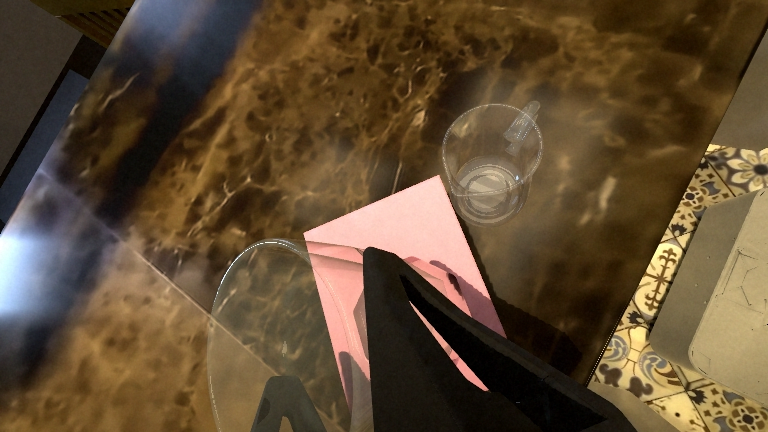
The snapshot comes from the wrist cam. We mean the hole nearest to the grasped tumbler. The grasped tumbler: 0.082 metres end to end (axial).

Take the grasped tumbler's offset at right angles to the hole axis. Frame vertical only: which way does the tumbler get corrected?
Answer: Toward the bottom
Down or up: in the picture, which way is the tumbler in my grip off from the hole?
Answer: up
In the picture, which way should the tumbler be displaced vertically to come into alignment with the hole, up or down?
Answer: Down
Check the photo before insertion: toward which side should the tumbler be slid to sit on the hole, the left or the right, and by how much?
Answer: The left, 3.5 mm
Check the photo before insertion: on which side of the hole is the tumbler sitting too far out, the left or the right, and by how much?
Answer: The right, 3.5 mm
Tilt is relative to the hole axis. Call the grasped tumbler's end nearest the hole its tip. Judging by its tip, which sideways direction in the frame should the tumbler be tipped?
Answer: Left
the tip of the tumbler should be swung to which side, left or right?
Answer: left
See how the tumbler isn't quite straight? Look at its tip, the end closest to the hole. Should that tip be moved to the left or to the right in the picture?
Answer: Left
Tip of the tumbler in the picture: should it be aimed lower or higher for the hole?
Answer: lower
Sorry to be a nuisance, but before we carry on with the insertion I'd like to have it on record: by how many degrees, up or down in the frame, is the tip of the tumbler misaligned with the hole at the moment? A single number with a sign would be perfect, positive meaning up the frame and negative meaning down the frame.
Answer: +3°
